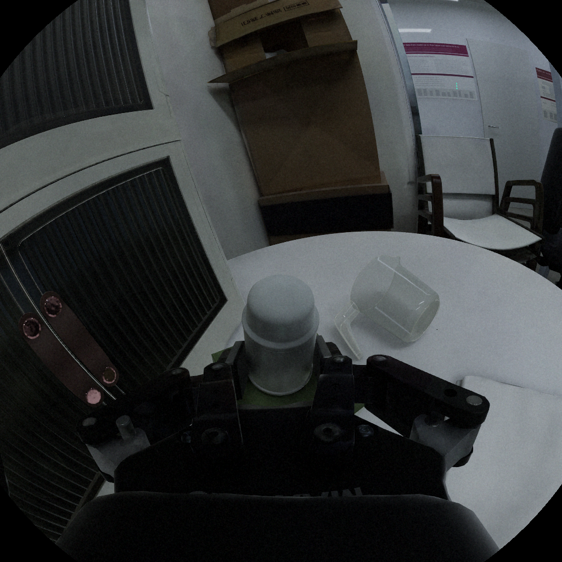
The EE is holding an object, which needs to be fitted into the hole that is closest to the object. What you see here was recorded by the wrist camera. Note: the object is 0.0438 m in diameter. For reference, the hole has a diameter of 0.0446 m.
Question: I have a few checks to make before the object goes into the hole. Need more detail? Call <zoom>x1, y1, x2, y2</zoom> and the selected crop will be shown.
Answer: <zoom>170, 230, 380, 440</zoom>
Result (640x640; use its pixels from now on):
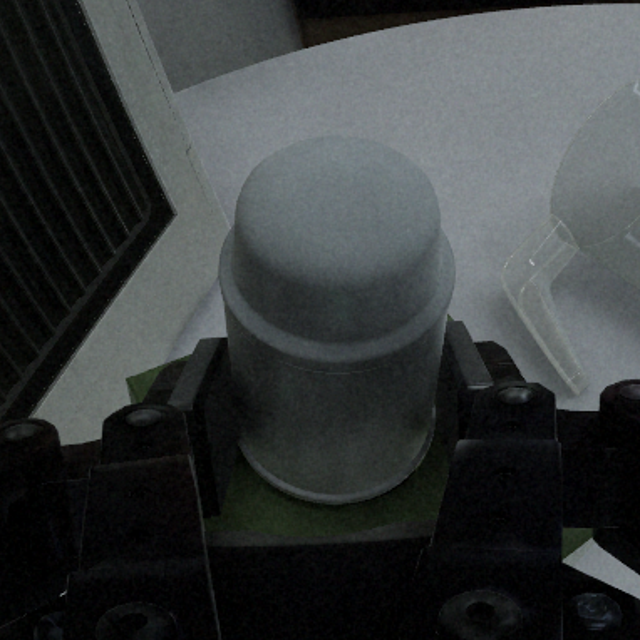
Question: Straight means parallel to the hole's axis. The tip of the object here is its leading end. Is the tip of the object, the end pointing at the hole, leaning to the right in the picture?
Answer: Yes
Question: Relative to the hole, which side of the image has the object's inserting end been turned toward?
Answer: Right
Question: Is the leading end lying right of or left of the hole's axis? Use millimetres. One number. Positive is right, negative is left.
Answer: -0.1
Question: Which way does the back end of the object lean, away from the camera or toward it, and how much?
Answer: Toward the camera, 6 degrees.
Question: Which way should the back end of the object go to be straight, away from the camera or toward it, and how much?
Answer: Away from the camera, 6 degrees.
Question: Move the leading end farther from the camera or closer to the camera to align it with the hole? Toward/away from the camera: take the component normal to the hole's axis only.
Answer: Farther
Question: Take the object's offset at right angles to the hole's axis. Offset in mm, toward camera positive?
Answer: 2.2 mm
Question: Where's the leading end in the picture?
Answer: [333, 413]
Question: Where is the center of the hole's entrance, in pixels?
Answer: [333, 416]
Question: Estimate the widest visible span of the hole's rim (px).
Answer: 198 px
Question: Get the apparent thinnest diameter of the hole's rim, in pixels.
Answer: 164 px
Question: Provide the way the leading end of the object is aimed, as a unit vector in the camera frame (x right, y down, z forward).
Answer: [-0.03, 0.73, 0.69]
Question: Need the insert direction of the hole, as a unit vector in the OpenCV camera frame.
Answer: [-0.09, 0.79, 0.61]
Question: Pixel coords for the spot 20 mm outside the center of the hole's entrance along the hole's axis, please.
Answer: [342, 366]
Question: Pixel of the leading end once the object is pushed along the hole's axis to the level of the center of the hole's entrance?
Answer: [332, 424]
